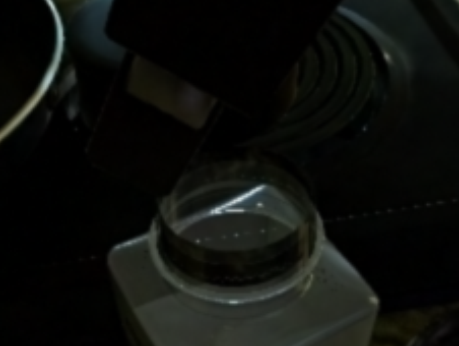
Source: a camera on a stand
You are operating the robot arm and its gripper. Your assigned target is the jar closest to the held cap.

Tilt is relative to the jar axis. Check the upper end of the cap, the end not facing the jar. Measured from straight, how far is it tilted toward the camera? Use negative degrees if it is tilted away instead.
-4°
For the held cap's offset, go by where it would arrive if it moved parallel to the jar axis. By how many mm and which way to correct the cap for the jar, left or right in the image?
11.3 mm right
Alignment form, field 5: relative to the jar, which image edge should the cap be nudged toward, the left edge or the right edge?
Right edge
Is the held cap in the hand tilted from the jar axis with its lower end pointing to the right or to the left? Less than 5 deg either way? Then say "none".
none
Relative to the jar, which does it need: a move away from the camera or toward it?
away
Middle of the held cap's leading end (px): (187, 94)
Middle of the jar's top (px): (234, 195)
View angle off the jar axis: 49 deg
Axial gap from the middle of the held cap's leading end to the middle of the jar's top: 35.5 mm
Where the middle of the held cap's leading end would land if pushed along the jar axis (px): (197, 201)
